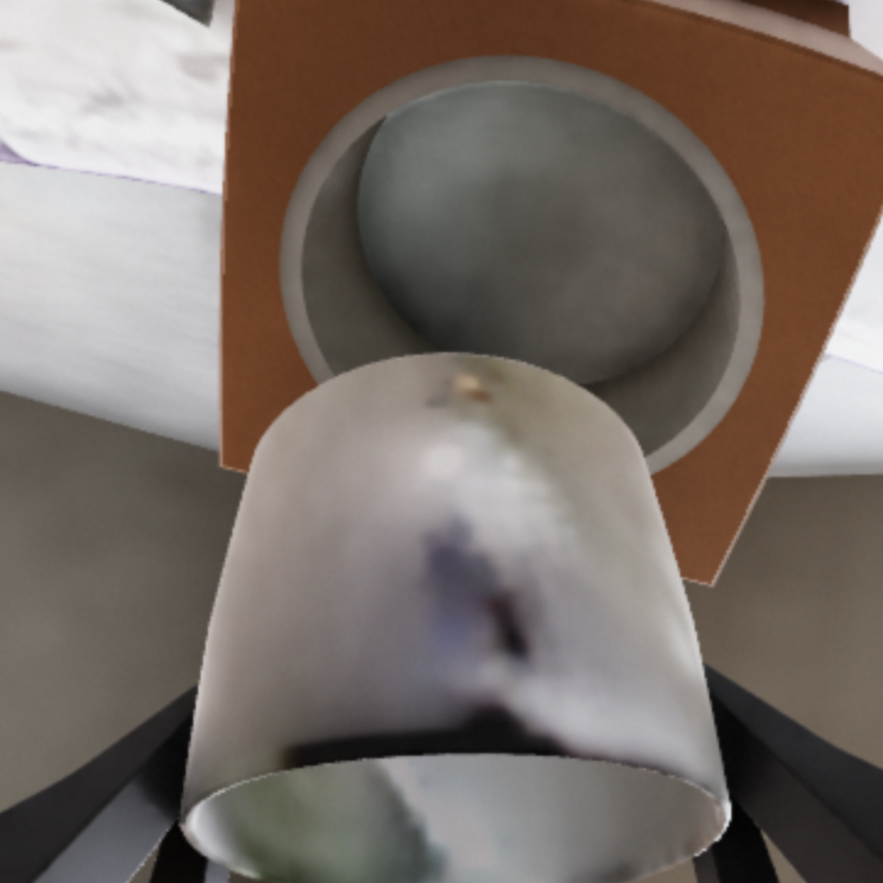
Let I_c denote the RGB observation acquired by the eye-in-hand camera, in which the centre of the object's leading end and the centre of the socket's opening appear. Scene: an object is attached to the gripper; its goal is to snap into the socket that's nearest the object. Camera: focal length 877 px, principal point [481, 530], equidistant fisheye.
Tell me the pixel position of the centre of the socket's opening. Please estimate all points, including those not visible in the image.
[517, 302]
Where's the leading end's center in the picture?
[450, 493]
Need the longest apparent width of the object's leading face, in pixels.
392
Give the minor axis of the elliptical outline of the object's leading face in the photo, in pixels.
250
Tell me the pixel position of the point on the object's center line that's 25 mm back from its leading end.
[453, 644]
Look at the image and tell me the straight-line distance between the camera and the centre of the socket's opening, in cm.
13.2 cm
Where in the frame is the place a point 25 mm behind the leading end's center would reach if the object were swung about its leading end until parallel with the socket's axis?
[413, 616]
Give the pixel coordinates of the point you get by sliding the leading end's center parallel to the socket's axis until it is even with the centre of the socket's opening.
[472, 419]
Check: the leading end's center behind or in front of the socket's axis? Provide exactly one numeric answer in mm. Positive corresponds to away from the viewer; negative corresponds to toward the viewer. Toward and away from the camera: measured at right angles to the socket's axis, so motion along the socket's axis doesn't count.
23
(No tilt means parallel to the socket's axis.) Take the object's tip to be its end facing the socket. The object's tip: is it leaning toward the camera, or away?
toward
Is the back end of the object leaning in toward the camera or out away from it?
away
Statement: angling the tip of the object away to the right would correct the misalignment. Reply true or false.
true
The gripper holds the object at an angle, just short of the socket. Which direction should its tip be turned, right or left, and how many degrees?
Right, 14 degrees
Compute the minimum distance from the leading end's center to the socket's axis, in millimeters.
23
